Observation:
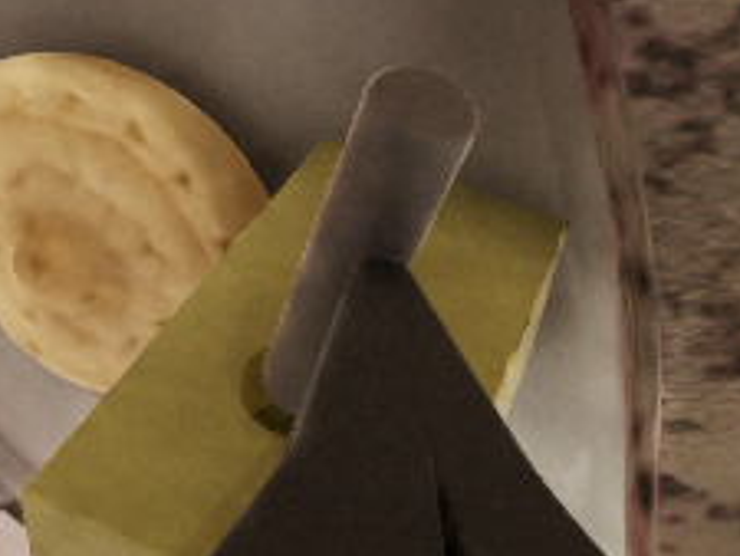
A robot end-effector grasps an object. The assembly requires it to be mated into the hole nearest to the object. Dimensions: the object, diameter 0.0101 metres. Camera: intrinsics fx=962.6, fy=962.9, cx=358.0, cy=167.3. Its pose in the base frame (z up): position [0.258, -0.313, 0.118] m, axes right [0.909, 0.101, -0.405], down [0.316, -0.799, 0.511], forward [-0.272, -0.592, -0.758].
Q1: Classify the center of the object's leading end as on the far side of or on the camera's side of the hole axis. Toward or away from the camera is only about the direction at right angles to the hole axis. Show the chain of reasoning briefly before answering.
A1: Leading end at x=302, y=385, hole at x=303, y=385
Gap along the axis ≈ 2.0 mm
Pushed straight in, it lands at x=301, y=397
Its miss has a component of 11.6 px towards the camera
Scale that way ≈ 6.67 px/mm
Offset = 11.6 / 6.67 = 1.7 mm
Final answer: Camera's side

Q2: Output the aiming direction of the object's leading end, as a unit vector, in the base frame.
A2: [-0.21, -0.98, -0.05]

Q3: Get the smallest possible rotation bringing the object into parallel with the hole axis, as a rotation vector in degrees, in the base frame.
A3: [-3, 0, 12]

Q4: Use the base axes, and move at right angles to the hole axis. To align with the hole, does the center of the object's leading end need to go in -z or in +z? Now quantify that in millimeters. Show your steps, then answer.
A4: Move right ≈ 0.1 mm, along [0.93, 0.00, -0.38]
Move away from the camera ≈ 1.7 mm, along [-0.38, 0.00, -0.93]
z: 0.1 × -0.38 + 1.7 × -0.93 = -1.6 mm
Final answer: -z, 1.6 mm

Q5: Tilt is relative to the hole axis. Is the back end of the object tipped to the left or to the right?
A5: right

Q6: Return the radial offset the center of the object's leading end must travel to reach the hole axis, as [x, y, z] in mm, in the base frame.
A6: [-0.5, 0.0, -1.7]

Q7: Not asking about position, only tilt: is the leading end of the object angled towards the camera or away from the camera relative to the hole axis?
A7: Away

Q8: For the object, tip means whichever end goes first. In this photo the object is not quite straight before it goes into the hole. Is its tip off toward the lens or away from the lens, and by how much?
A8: Away from the lens, 7°
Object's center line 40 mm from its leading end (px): x=408, y=140
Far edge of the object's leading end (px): x=307, y=349
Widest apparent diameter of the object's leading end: 88 px
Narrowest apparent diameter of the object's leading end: 74 px
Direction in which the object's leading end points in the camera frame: [-0.27, 0.69, 0.67]
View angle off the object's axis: 35°
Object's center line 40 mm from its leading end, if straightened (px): x=331, y=92
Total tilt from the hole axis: 12°
